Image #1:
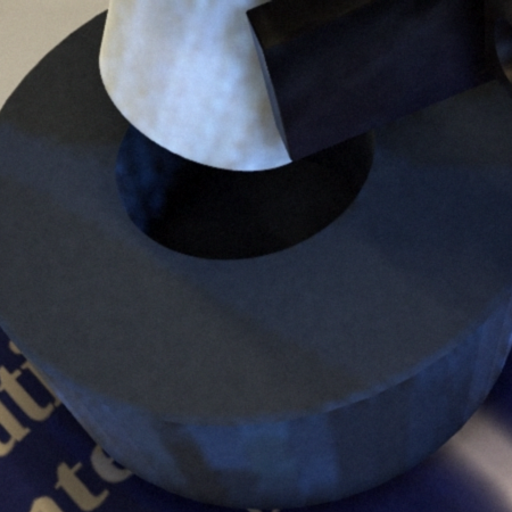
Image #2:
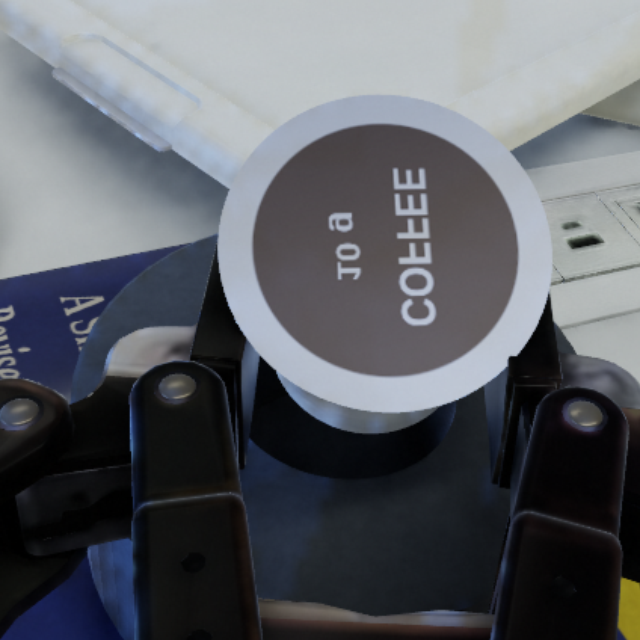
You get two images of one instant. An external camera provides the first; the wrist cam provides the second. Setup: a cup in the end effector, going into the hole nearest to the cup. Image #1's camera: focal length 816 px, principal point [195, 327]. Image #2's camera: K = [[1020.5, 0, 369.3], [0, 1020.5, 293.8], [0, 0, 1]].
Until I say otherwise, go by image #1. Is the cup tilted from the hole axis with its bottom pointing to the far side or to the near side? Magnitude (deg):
near side, 1°
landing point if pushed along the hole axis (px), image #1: [224, 139]
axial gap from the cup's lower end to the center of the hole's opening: 12.0 mm
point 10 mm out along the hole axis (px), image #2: [347, 347]
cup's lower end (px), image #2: [369, 334]
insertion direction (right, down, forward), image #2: [-0.12, 0.72, 0.68]

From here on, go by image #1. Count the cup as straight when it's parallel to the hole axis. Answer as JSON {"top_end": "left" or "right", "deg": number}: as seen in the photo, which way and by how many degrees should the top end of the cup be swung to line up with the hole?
{"top_end": "left", "deg": 29}

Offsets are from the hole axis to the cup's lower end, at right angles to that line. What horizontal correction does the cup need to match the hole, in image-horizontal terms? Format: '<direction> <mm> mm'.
right 2.4 mm
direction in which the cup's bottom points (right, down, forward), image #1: [-0.29, 0.54, 0.79]

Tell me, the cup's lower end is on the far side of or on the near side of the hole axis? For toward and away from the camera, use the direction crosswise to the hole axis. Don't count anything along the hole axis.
far side
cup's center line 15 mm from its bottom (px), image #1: [244, 9]
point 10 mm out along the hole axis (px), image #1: [232, 109]
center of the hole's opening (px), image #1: [241, 150]
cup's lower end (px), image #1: [212, 88]
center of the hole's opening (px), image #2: [342, 383]
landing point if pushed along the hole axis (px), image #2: [361, 377]
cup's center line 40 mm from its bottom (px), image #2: [383, 262]

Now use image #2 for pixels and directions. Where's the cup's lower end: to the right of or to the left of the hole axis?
right
